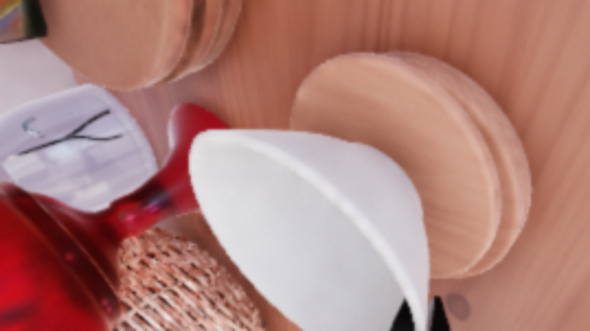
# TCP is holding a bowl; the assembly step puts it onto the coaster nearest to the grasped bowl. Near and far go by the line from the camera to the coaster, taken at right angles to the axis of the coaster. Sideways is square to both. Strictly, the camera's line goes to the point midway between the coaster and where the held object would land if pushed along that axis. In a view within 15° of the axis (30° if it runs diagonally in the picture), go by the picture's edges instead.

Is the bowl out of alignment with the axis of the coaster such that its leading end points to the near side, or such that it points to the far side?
Near side

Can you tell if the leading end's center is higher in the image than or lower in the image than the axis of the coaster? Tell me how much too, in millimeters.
Lower, 1.5 mm

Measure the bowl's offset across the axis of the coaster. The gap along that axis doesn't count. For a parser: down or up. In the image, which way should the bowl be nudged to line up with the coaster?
up

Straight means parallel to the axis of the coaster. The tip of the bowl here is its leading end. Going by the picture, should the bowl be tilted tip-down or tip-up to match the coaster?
tip-down

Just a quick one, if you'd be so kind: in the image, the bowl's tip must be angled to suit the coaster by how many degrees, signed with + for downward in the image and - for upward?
+2.9°

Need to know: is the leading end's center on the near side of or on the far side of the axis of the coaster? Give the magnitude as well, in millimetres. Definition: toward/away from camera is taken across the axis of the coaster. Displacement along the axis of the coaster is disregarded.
Far side, 1.7 mm

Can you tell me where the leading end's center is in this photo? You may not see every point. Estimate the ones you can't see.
(374, 192)

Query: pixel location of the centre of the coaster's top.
(379, 182)

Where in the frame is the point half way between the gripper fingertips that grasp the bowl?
(421, 297)

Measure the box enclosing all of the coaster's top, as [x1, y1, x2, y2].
[288, 58, 494, 279]

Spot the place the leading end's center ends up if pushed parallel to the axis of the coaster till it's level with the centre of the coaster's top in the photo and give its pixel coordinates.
(379, 187)
